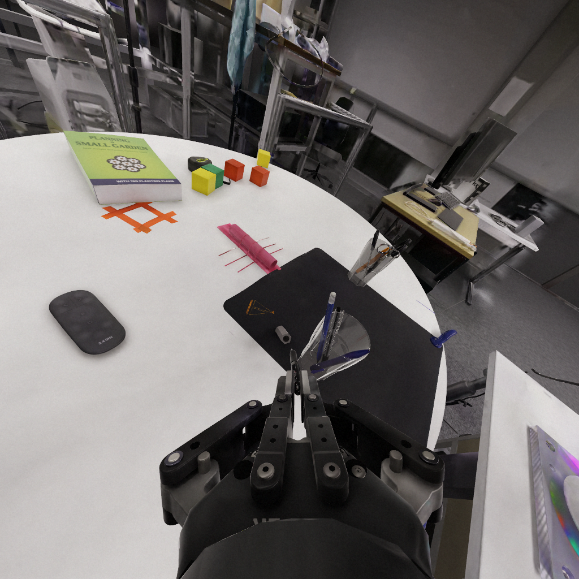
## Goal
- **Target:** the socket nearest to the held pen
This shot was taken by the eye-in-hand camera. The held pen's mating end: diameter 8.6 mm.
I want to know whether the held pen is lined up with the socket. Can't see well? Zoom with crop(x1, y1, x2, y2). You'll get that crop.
crop(230, 280, 330, 380)
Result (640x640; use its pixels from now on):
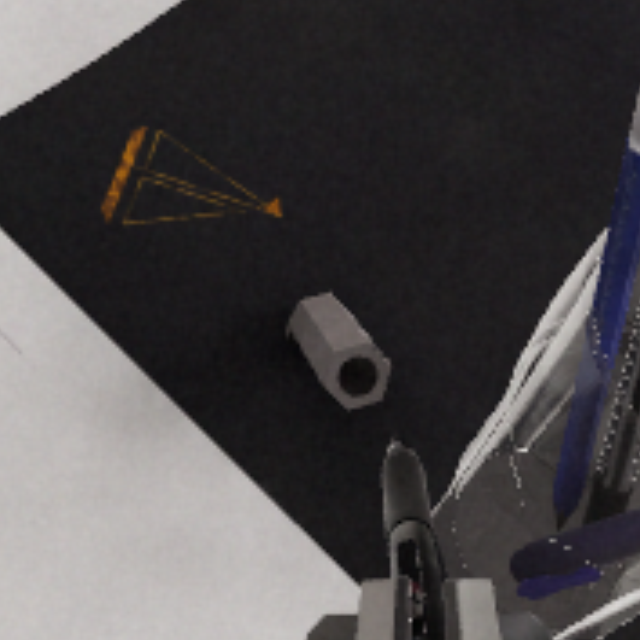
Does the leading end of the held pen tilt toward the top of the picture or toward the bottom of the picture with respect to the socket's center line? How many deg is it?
Down, 3°
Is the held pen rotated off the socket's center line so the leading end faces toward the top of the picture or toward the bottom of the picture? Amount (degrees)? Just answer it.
Down, 3°
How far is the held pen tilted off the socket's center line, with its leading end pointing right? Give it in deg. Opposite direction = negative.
11
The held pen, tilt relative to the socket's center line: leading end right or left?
Right
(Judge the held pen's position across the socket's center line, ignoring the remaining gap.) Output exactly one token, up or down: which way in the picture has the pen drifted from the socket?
down
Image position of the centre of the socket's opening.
[358, 376]
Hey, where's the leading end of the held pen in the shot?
[398, 436]
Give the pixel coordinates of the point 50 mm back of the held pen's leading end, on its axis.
[407, 509]
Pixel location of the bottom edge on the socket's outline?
[358, 396]
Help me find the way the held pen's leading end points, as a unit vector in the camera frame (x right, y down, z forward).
[-0.02, 0.01, 1.00]
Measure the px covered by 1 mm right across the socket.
3.9
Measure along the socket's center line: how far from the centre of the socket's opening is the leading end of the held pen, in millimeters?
Can't tell exactly at this size: about 33 to 70 mm. A closer look would help.
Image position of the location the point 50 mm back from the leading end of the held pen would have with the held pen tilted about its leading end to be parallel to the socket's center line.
[456, 522]
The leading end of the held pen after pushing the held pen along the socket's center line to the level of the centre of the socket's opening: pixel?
[363, 385]
